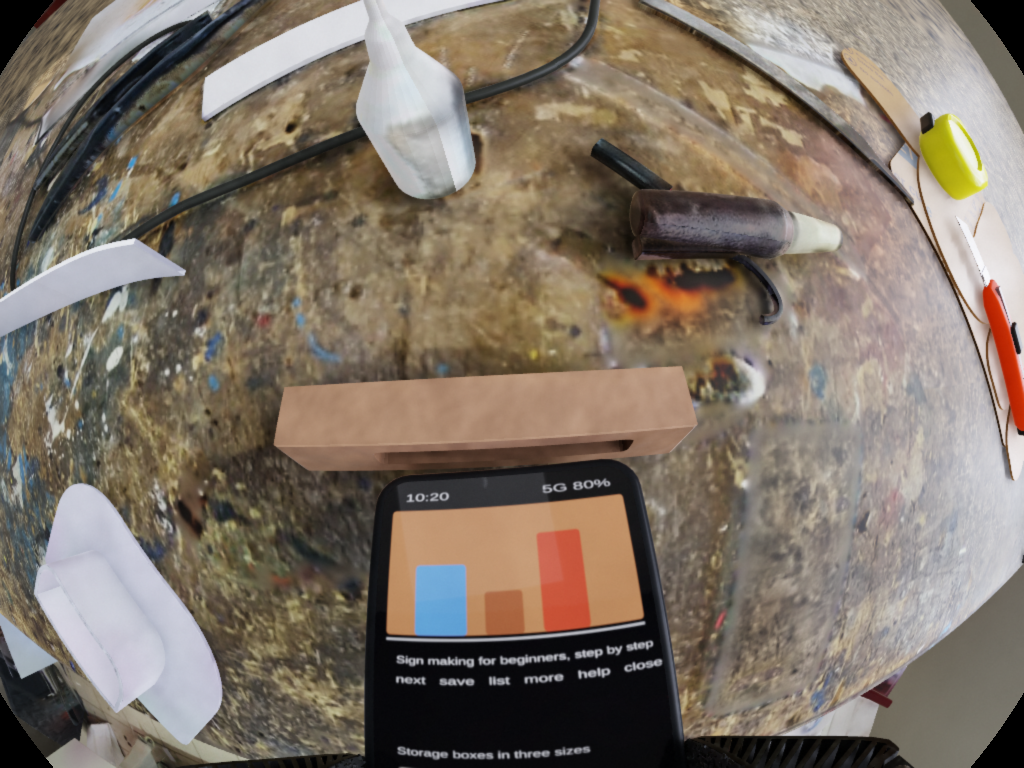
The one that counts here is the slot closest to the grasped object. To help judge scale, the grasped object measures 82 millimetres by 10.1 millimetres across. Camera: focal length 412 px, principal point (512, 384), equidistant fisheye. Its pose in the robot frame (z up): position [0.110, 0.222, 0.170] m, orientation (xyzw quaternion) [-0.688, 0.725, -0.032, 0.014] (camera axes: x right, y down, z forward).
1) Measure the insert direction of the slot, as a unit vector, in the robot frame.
[0.91, 0.00, -0.42]
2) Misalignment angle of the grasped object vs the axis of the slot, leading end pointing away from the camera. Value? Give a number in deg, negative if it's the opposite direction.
11
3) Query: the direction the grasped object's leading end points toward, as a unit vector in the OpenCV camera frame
[-0.05, -0.77, 0.64]
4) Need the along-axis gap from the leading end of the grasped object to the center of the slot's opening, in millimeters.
6 mm
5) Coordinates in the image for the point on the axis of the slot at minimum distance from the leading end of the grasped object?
(504, 471)
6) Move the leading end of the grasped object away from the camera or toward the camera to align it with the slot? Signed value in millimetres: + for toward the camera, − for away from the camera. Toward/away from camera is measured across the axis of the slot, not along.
2
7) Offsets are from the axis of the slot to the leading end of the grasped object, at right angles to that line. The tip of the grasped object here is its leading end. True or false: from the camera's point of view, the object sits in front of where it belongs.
False
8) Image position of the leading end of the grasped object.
(505, 473)
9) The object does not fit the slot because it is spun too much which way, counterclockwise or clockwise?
counterclockwise
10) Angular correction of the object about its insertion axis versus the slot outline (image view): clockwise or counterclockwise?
clockwise
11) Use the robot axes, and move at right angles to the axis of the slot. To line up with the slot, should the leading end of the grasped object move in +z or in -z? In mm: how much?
+z, 1 mm
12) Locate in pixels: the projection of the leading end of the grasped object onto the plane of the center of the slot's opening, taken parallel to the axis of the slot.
(504, 455)
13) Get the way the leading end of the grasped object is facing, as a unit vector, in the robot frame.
[0.81, 0.00, -0.59]
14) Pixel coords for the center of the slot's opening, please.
(503, 454)
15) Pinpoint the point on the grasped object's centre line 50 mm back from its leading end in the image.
(514, 633)
